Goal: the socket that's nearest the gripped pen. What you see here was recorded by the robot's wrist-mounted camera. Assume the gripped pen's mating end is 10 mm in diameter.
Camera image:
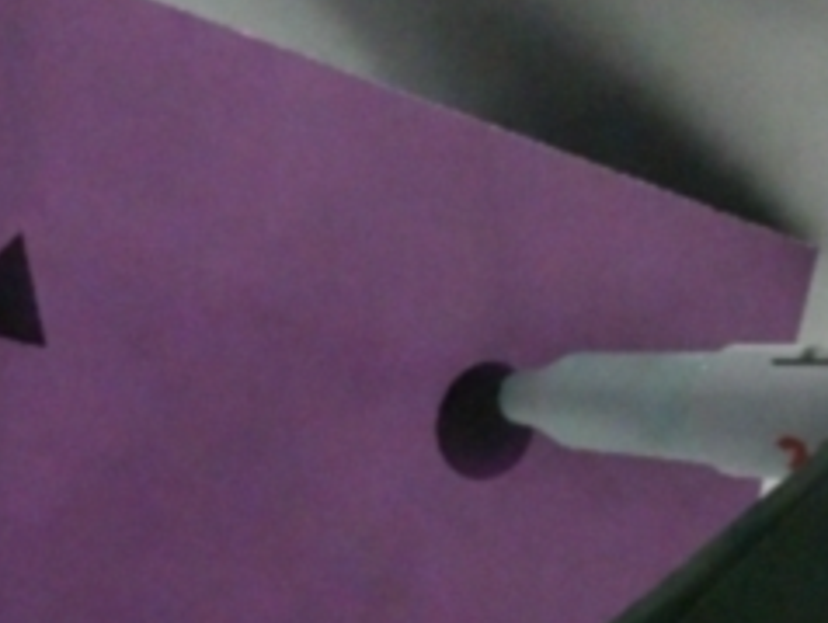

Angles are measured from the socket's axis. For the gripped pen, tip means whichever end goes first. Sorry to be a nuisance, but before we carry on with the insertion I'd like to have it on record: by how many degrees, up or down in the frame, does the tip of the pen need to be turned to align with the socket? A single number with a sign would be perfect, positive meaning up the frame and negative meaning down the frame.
+5°
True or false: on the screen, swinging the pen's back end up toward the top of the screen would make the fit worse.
True
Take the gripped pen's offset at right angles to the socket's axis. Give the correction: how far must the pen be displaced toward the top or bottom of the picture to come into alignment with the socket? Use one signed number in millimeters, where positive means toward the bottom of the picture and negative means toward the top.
+2.3 mm
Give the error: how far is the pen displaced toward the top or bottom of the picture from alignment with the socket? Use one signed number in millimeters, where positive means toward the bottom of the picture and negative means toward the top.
-2.3 mm
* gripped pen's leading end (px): [494, 395]
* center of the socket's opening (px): [487, 420]
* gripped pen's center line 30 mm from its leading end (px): [712, 407]
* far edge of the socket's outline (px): [534, 430]
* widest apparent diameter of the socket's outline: 122 px
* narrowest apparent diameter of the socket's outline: 98 px
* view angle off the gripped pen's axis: 34 degrees
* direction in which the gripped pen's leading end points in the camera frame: [-0.70, 0.08, 0.71]
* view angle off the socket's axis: 35 degrees
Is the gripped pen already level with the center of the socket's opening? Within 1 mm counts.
yes
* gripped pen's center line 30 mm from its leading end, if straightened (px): [712, 442]
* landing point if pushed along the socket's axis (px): [492, 394]
